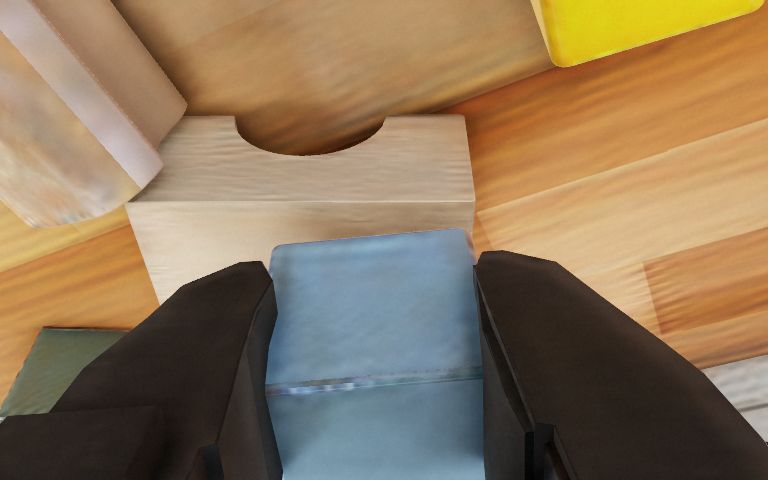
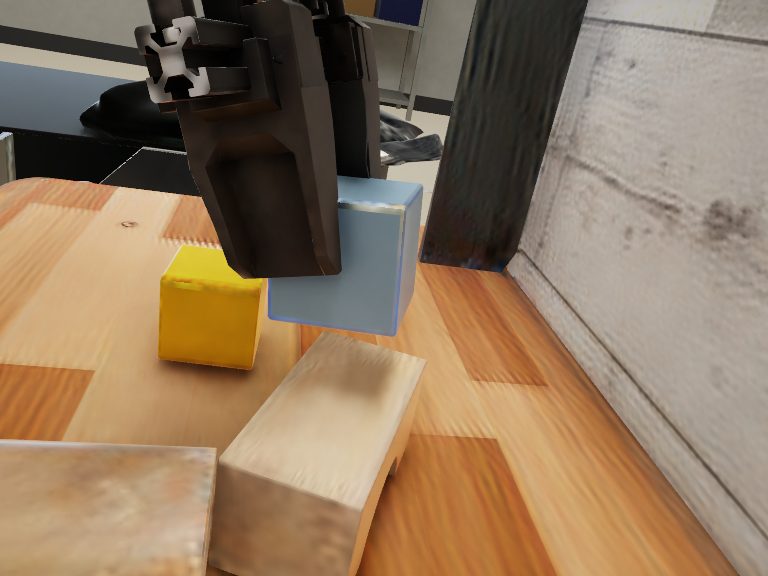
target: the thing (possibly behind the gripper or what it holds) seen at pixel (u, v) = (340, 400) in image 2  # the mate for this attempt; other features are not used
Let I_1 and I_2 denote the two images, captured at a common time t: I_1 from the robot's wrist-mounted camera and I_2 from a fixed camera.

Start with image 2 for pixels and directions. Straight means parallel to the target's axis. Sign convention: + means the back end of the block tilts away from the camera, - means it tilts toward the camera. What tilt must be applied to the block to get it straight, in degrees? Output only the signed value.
-5
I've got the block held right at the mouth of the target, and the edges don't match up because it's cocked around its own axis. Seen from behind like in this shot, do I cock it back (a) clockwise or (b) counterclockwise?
a
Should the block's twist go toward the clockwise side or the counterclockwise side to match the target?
clockwise
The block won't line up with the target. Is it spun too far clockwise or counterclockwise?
It's spun 4° too far counterclockwise.
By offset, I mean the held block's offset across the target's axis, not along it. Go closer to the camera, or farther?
Closer.
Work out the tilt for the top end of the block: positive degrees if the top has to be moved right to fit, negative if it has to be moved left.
+6°
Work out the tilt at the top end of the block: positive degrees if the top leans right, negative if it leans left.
-6°
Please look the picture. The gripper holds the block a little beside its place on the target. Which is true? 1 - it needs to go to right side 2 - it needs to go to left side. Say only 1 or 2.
1
